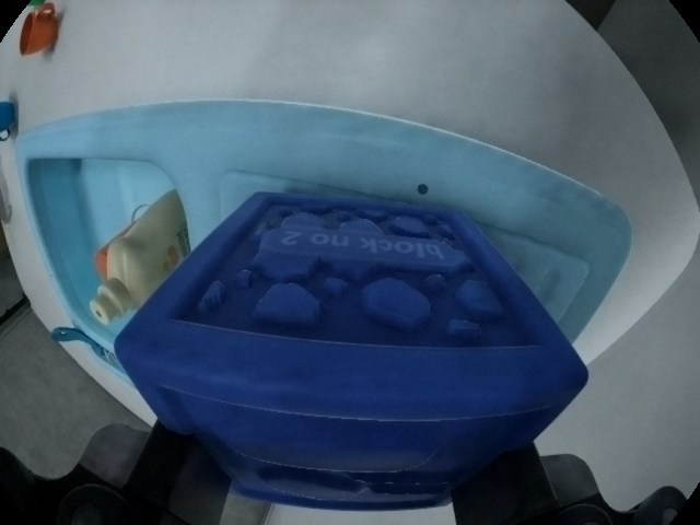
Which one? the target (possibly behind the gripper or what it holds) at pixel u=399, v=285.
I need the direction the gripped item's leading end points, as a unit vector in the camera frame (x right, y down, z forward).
[0.02, -0.49, 0.87]
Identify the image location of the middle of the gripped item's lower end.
x=351, y=288
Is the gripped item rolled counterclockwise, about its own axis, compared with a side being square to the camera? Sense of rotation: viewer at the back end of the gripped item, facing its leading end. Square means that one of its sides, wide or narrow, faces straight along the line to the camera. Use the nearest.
no
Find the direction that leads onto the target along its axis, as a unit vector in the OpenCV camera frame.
[0.19, -0.50, 0.85]
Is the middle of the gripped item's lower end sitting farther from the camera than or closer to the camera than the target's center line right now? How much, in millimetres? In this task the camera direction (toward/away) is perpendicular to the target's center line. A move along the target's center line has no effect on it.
closer, 1.5 mm
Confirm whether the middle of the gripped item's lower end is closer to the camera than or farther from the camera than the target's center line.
closer
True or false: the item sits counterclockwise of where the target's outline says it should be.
True.
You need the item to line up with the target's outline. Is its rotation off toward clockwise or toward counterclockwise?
It's off toward counterclockwise.
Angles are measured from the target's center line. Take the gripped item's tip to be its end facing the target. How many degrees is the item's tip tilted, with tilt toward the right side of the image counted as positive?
-10°
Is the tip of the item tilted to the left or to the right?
The tip is tilted to the left.
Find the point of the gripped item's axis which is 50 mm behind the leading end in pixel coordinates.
x=345, y=463
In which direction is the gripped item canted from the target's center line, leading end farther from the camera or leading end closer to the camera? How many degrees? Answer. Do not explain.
farther, 2°
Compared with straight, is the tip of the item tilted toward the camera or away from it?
The tip is tilted 2° away from the camera.
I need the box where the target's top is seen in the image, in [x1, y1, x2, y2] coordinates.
[217, 169, 596, 368]
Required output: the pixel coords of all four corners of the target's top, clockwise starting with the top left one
x=217, y=169, x=596, y=262, x=526, y=368, x=227, y=298
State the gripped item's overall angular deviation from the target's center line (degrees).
10°
